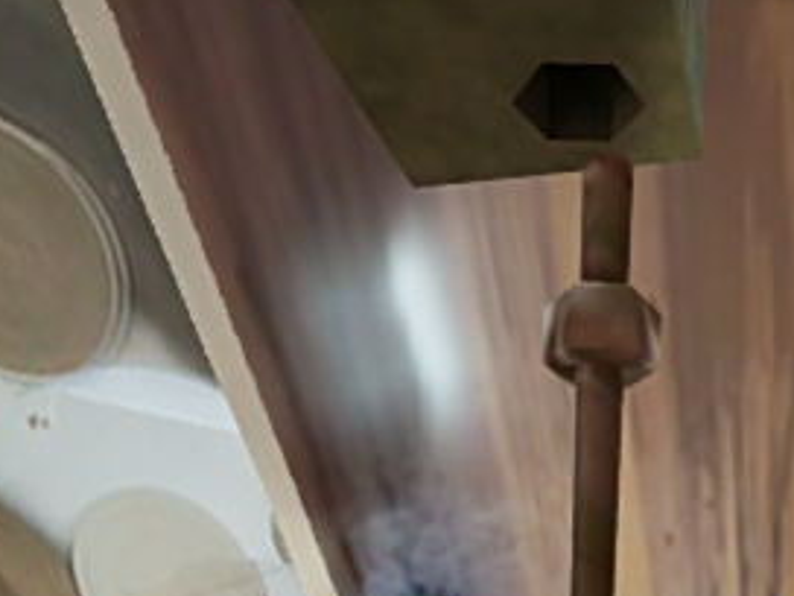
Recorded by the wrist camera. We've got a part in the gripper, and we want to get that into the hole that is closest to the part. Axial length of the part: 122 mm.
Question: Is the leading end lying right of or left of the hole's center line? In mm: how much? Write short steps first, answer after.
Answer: Leading end at [608, 168], hole at [578, 104]
Gap along the axis ≈ 4.7 mm
Pushed straight in, it lands at [609, 98]
Its miss has a component of 30.5 px right
Scale that way ≈ 11.6 px/mm
Offset = 30.5 / 11.6 = 2.6 mm
Answer: 2.6 mm right
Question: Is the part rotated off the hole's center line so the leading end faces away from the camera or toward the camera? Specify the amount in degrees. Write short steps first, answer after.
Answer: If it were straight, the part would be seen about 65° from end-on
It's seen about 65° from end-on
Its rear end leans 65 - 65 = 0°
Answer: 0 deg
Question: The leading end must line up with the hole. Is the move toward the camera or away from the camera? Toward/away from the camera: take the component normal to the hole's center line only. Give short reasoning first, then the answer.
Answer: Leading end at [608, 168], hole at [578, 104]
Gap along the axis ≈ 4.7 mm
Pushed straight in, it lands at [609, 98]
Its miss has a component of 7.0 px toward the camera
Scale that way ≈ 7.69 px/mm
Offset = 7.0 / 7.69 = 0.9 mm
Answer: Away
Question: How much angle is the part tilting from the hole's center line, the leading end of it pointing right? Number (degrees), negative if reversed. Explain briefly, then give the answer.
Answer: Leading end at [608, 168]
30 mm back along its center line: [593, 556]
If it were straight, that would be at [599, 557]
The difference has a component of 6.3 px left
At about 10.26 px/mm, that's 6.3 / 10.26 = 0.6 mm
Its rear end leans asin(0.6 / 30) = 1° that way, so its leading end points right
Answer: 1
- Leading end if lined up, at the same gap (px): [578, 173]
